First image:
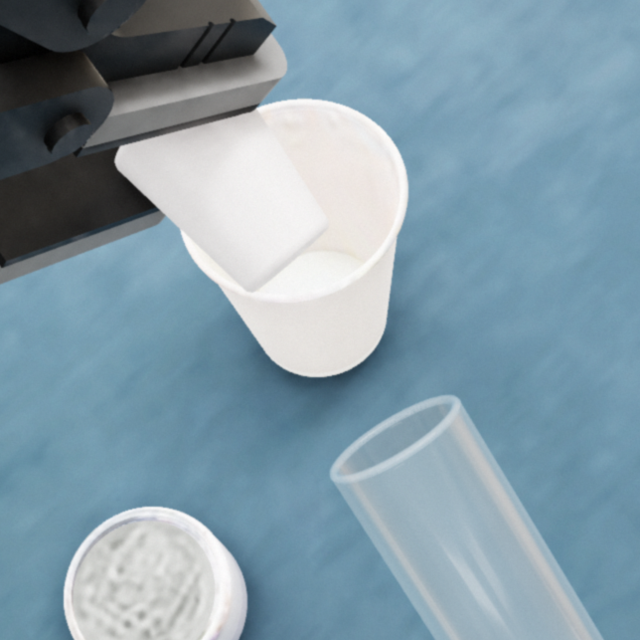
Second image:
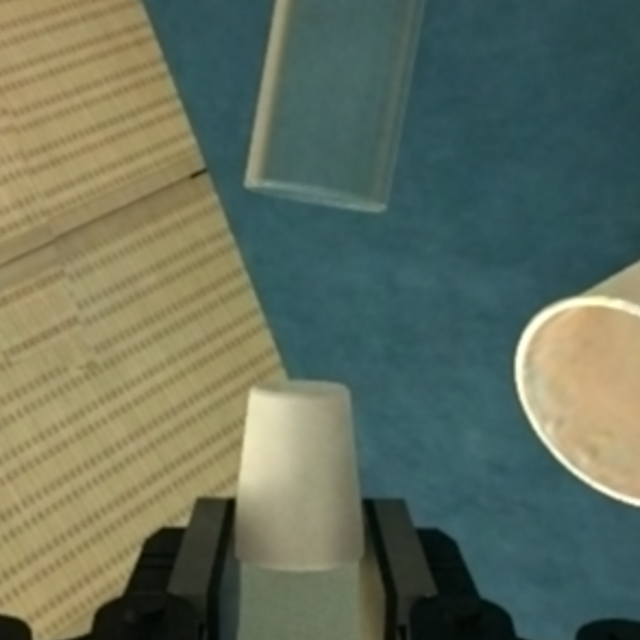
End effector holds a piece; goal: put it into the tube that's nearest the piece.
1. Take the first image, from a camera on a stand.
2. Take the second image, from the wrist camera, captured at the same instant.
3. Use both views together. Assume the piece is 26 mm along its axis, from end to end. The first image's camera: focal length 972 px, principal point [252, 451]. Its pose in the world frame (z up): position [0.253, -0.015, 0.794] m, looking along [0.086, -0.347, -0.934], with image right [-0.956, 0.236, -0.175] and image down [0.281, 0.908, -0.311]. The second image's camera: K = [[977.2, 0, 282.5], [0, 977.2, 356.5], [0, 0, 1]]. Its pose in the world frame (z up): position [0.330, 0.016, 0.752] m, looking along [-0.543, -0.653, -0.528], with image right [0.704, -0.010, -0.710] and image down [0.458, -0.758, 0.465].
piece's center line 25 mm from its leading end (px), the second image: [298, 544]
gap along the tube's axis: 28 mm
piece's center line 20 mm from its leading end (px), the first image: [198, 149]
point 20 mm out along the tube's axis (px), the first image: [317, 315]
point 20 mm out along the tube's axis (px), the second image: [291, 334]
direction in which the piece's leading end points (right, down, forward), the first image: [0.65, 0.76, 0.07]
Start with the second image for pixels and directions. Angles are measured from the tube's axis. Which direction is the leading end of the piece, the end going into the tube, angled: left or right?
left
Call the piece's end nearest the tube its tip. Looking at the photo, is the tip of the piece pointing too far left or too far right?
It's pointing too far left.
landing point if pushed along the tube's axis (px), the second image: [332, 204]
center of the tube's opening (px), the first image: [391, 435]
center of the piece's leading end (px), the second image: [299, 386]
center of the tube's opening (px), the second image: [315, 199]
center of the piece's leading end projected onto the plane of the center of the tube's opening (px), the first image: [392, 423]
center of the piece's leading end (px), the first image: [290, 260]
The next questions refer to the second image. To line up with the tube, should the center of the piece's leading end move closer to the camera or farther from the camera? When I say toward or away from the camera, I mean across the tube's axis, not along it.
closer
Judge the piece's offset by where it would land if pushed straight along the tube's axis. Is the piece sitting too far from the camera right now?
Yes
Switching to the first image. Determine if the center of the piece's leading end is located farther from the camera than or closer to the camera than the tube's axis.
farther
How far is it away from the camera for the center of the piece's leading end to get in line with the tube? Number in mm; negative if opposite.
-6
